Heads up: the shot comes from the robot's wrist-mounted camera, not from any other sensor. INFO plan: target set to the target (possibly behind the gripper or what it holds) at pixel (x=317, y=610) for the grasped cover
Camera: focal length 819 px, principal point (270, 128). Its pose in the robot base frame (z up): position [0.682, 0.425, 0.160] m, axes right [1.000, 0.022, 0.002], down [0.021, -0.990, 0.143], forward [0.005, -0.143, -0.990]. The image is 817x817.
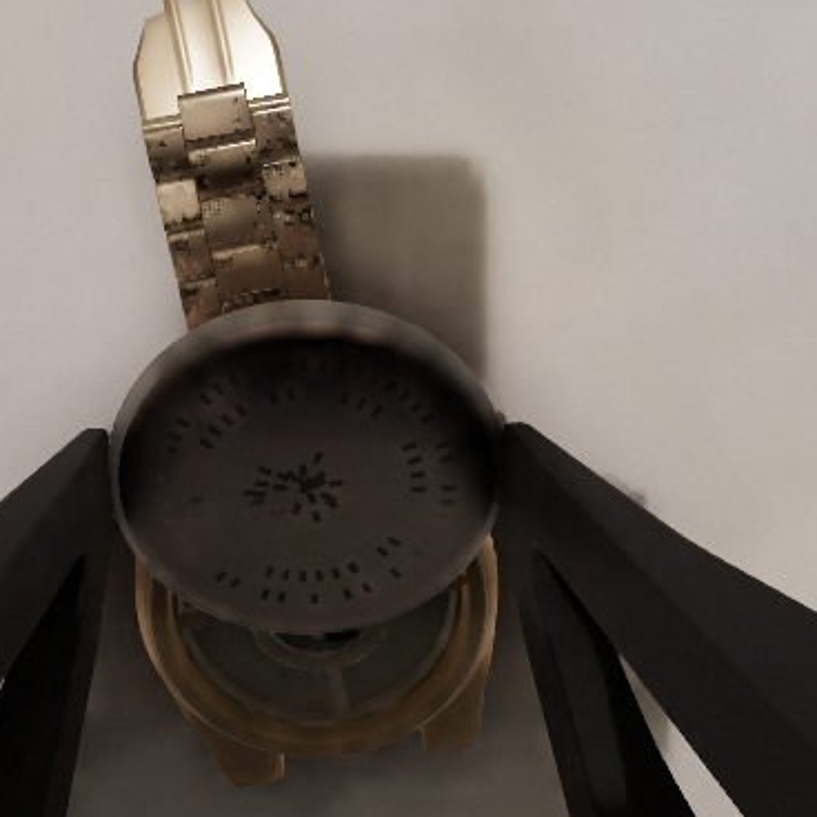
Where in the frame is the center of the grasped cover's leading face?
(305, 473)

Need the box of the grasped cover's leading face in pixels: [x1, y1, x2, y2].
[108, 297, 503, 625]

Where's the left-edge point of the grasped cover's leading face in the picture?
(109, 485)

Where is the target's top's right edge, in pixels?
(489, 597)

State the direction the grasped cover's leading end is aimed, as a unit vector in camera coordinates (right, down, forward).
[0.01, -0.30, 0.95]

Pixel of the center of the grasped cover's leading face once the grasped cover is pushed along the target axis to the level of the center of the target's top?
(302, 435)

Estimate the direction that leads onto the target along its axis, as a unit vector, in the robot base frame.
[0.00, 0.00, -1.00]

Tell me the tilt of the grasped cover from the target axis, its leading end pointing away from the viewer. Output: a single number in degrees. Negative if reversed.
-9

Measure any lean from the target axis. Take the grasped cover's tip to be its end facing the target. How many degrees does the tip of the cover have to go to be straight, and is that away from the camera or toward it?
9°, away from the camera

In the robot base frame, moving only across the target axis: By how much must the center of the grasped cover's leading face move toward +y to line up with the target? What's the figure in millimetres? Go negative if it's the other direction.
-28

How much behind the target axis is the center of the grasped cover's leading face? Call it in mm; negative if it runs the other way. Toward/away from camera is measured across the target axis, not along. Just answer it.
-28

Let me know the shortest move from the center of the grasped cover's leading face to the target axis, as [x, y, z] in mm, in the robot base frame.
[3.0, -27.9, 0.0]

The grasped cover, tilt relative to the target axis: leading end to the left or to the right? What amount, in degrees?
Right, 1°
